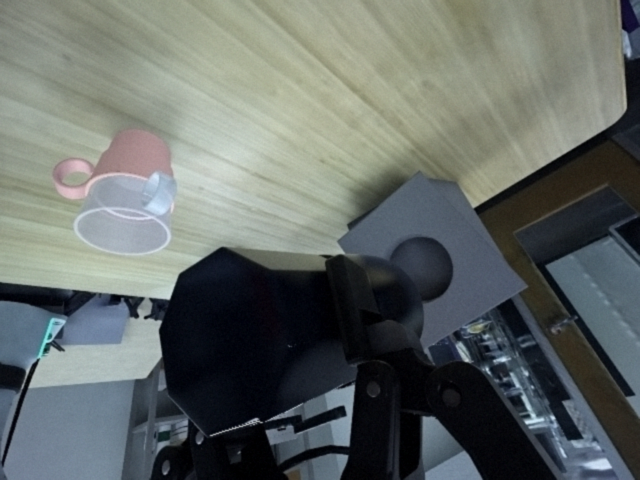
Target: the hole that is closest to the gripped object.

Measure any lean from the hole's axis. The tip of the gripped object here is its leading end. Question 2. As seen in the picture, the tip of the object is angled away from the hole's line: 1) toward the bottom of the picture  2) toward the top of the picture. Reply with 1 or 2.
1

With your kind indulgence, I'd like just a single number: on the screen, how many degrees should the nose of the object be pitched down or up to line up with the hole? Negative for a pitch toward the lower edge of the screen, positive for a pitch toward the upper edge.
+4.6°

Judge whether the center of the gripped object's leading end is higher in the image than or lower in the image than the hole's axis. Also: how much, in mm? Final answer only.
lower, 28.0 mm

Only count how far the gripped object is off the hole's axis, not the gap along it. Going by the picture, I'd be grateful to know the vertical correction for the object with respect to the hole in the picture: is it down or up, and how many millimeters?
Up, 28.0 mm
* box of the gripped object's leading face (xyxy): [316, 255, 424, 371]
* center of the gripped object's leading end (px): [365, 311]
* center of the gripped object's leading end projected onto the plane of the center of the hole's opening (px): [408, 293]
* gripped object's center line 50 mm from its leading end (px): [333, 316]
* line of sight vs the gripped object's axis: 20.1°
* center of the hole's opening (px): [414, 268]
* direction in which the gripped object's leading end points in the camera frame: [0.48, 0.16, 0.86]

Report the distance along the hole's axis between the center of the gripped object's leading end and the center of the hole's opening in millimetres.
Can't tell exactly when looking along the axis: roughly 139 to 175 mm. A look from the side would help.
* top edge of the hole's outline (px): [413, 234]
